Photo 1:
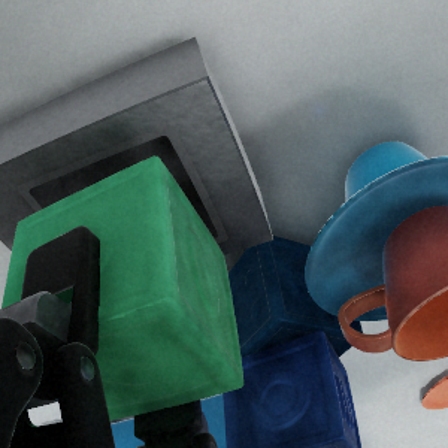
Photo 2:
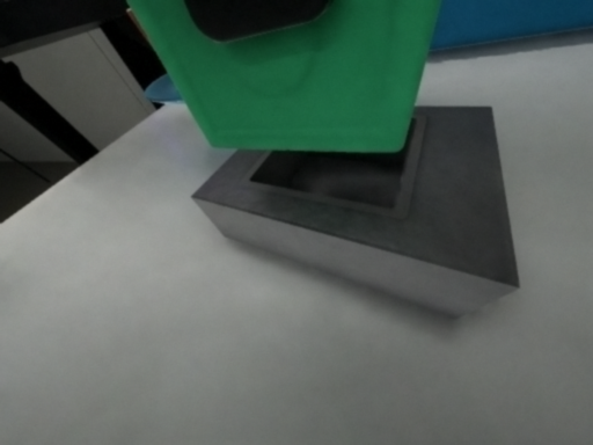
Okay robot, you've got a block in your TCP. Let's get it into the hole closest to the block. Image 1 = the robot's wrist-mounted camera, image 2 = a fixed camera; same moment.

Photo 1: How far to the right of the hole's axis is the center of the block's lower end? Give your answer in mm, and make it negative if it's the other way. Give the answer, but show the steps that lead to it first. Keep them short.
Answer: Leading end at x=124, y=237, hole at x=127, y=214
Gap along the axis ≈ 20.6 mm
Pushed straight in, it lands at x=124, y=197
Its miss has a component of 2.7 px left
Scale that way ≈ 2.61 px/mm
Offset = 2.7 / 2.61 = 1.0 mm
=> -1.0
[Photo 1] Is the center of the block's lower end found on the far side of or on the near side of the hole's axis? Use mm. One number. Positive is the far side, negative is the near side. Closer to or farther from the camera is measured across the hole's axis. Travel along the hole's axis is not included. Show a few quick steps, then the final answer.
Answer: Photo 1: leading end at x=124, y=237, hole at x=127, y=214
Photo 2: leading end at x=317, y=106, hole at x=335, y=148
Let g be the gap along the axis, d the offset away from photo 1's camera, and s the offset to the right in photo 1
s ≈ -1.0 mm
In photo 1 it looks 8.0 mm out along the axis: 0.7 g + 0.72 d = 8.0
In photo 2 it looks -5.6 mm across the axis (right is positive): 0.71 d - 0.7 s = -5.6
Solving: g = 20.6 mm, d = -8.9 mm
=> -8.9
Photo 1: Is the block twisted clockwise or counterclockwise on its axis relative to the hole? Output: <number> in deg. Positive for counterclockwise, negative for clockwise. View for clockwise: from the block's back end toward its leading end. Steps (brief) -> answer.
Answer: Across its leading end, its midline runs from x=61, y=263 to x=195, y=207
Matched to the hole, that would run from x=58, y=260 to x=197, y=211
So it's rolled about 4° counterclockwise
=> +4
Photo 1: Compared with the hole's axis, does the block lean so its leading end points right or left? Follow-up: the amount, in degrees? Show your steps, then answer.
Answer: Leading end at x=124, y=237
50 mm back along its center line: x=127, y=366
If it were straight, that would be at x=122, y=367
The difference has a component of 4.6 px right
At about 3.53 px/mm, that's 4.6 / 3.53 = 1.3 mm
Its back end leans asin(1.3 / 50) = 1° that way, so its leading end points left
=> Left, 1 degree
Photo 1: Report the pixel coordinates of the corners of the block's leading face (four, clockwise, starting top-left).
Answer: x=15, y=220, x=157, y=151, x=225, y=254, x=100, y=300
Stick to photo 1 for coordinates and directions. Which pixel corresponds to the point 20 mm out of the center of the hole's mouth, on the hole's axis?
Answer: x=127, y=253
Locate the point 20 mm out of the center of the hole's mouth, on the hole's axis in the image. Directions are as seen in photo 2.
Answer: x=334, y=97
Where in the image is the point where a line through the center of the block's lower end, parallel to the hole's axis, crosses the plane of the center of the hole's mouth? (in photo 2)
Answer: x=322, y=159
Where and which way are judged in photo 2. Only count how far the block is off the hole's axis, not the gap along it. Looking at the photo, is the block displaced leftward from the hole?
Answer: Yes
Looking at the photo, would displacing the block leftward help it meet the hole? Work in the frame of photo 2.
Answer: No
